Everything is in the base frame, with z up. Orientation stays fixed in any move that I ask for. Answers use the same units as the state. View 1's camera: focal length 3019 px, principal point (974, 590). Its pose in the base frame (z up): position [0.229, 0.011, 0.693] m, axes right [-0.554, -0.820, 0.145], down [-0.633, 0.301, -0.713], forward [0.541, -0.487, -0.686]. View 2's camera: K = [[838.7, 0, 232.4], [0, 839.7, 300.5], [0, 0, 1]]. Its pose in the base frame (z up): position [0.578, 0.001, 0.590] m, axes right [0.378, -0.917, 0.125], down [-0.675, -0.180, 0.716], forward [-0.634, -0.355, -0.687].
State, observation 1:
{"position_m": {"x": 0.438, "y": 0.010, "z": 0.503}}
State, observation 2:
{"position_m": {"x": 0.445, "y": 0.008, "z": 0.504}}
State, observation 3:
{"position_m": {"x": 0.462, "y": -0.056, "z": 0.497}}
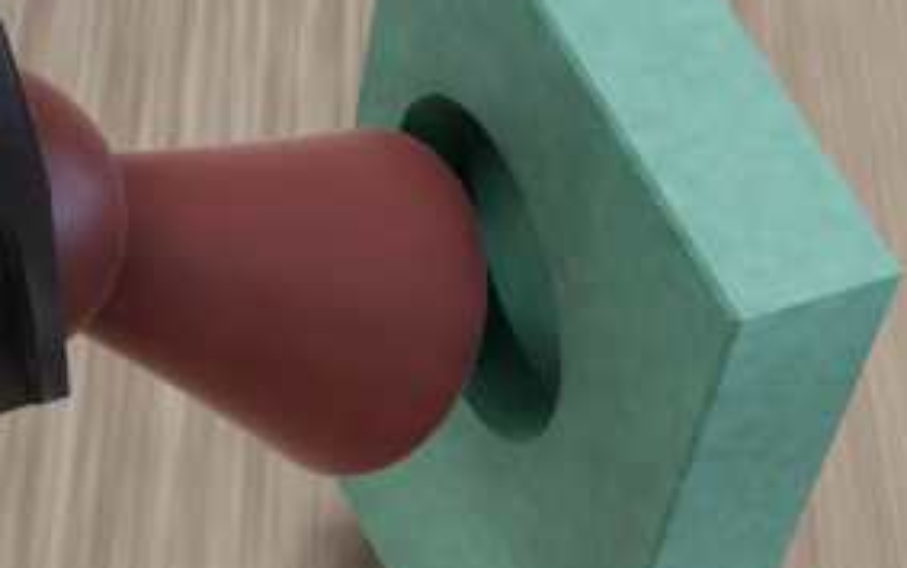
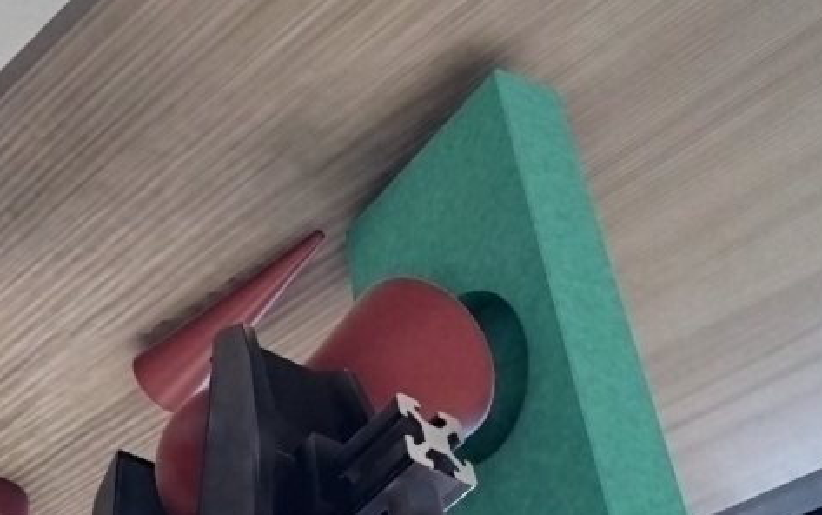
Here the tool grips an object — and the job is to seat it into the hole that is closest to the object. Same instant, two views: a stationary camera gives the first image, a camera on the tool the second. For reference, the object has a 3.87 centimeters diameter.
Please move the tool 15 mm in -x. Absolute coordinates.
{"x": 0.447, "y": -0.056, "z": 0.497}
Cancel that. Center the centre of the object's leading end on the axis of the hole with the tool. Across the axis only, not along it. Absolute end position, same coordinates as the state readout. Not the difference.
{"x": 0.461, "y": -0.056, "z": 0.499}
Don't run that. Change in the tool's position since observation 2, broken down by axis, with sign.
{"x": 0.017, "y": -0.064, "z": -0.007}
